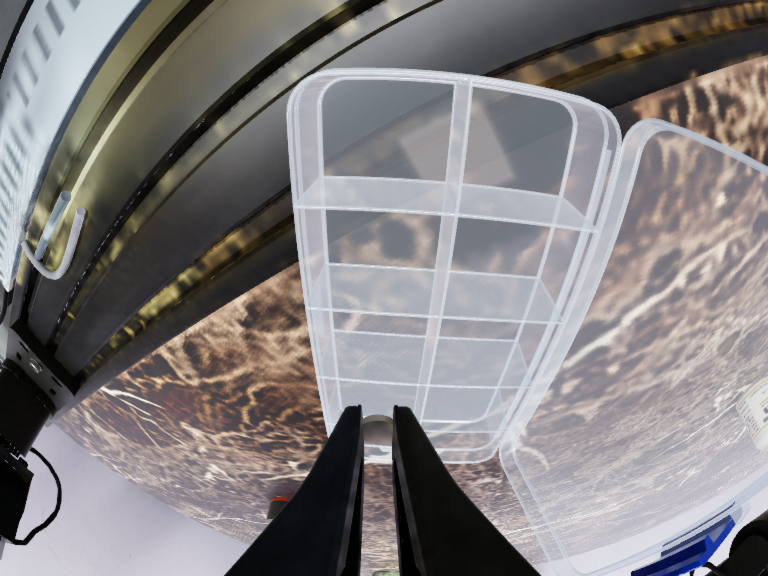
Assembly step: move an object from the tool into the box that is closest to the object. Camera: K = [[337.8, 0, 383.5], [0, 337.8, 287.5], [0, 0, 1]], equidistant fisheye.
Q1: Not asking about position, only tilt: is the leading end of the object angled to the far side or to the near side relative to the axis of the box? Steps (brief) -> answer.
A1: Leading end at [378, 423]
10 mm back along its center line: [377, 449]
If it were straight, that would be at [375, 451]
The difference has a component of 2.1 px to the near side
At about 1.52 px/mm, that's 2.1 / 1.52 = 1.4 mm
Its tail end leans asin(1.4 / 10) = 8° that way, so its leading end points to the far side
=> far side

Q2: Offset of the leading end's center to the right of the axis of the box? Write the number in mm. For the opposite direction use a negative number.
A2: 3.7

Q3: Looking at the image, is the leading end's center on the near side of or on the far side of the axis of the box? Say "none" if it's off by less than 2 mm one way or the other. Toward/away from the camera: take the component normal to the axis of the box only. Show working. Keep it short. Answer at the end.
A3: Leading end at [378, 423], box at [372, 351]
Gap along the axis ≈ 2.1 mm
Pushed straight in, it lands at [378, 418]
Its miss has a component of 65.6 px to the far side
Scale that way ≈ 2.15 px/mm
Offset = 65.6 / 2.15 = 30.5 mm
=> far side

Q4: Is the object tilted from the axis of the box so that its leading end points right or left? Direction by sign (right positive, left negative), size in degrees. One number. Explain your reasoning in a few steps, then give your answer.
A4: Leading end at [378, 423]
10 mm back along its center line: [377, 449]
If it were straight, that would be at [375, 451]
The difference has a component of 1.9 px right
At about 3.44 px/mm, that's 1.9 / 3.44 = 0.6 mm
Its tail end leans asin(0.6 / 10) = 3° that way, so its leading end points left
=> -3
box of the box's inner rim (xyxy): [308, 309, 438, 384]
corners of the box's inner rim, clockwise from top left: [308, 309], [438, 318], [427, 384], [318, 376]
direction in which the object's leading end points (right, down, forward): [0.00, -0.46, 0.89]
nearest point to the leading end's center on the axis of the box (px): [371, 356]
